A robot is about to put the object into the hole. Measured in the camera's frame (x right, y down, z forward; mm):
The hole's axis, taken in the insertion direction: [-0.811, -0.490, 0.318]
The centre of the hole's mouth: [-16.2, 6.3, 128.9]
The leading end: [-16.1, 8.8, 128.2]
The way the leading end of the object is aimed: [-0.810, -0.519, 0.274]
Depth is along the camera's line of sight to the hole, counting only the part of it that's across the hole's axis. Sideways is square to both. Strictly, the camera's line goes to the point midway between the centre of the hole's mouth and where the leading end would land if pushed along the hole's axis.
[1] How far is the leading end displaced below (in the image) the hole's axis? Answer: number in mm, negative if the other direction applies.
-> 2.1
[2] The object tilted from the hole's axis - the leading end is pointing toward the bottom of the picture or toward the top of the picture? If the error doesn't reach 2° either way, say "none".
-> none
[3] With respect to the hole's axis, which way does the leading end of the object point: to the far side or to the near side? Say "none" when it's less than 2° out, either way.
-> Near side
